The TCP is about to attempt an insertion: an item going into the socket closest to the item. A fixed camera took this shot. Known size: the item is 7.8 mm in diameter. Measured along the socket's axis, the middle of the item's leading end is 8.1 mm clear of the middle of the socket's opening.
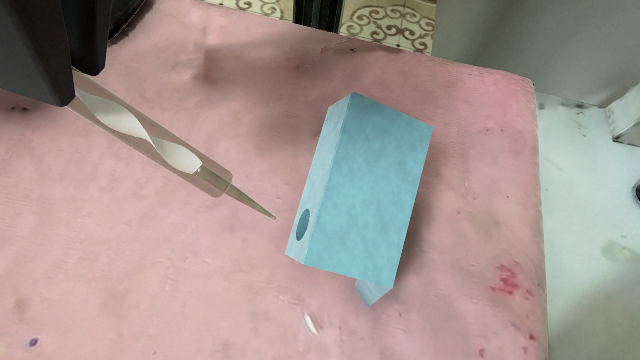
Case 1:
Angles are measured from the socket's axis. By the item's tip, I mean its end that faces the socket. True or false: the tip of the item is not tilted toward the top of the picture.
True
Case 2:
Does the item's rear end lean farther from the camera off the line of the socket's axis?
No
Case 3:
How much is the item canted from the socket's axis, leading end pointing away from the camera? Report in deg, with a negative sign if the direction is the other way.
11
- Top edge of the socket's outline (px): (307, 208)
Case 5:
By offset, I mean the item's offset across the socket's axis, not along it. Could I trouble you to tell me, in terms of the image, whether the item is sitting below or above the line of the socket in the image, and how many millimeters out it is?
Below, 0.7 mm
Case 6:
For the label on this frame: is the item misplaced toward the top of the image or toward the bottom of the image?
Bottom
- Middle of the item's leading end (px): (275, 218)
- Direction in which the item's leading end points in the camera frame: [0.72, 0.54, 0.43]
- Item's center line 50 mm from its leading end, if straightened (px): (75, 159)
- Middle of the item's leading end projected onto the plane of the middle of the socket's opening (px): (302, 226)
